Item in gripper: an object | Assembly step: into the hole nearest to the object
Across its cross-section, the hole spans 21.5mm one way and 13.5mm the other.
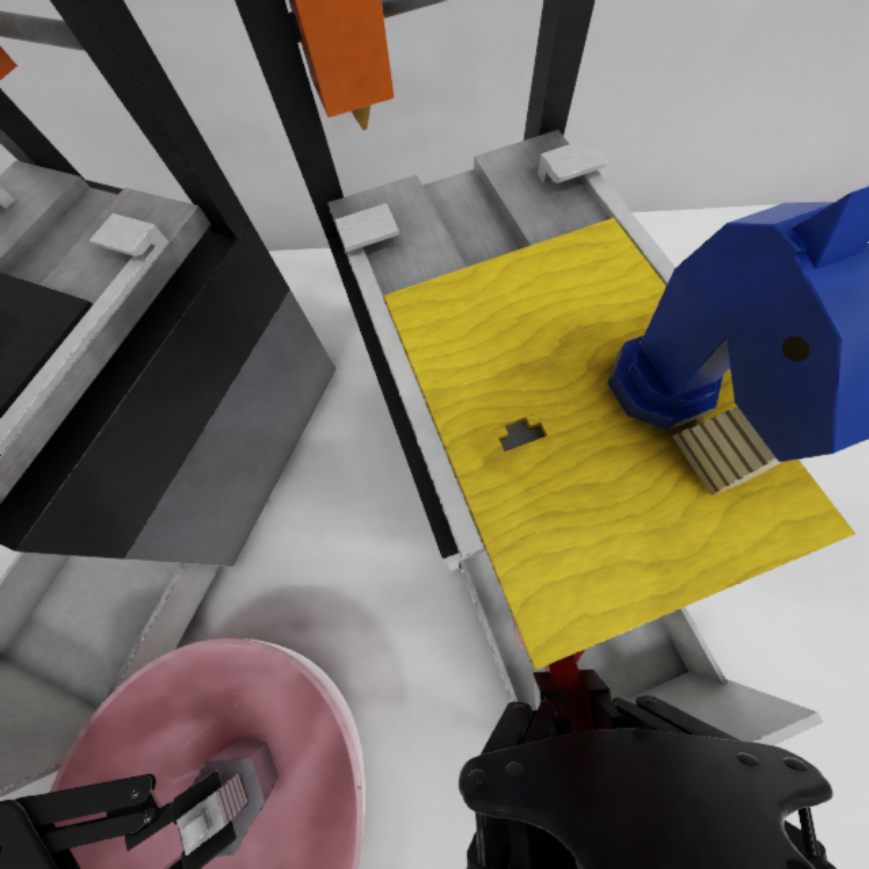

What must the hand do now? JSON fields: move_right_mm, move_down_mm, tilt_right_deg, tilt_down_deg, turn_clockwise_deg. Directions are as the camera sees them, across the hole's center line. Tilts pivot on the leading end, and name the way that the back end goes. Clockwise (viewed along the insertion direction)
{"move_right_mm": -1.1, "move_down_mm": 2.6, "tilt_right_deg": 4, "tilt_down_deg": -1, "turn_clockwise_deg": 1}

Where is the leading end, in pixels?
(219, 804)

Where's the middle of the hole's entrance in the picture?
(220, 806)

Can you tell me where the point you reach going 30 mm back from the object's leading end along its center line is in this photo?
(199, 824)

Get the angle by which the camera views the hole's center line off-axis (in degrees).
11°

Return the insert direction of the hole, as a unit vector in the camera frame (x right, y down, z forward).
[-0.26, 0.54, 0.80]

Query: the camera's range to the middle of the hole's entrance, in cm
27.1 cm

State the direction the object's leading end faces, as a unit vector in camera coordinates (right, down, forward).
[-0.20, 0.53, 0.83]

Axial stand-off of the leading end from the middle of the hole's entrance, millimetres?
Can't tell exactly from nearly end-on: probably 4 to 32 mm. A look from the side would settle it.

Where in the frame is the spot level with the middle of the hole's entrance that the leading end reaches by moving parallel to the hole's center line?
(224, 798)

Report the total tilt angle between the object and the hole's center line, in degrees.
4°
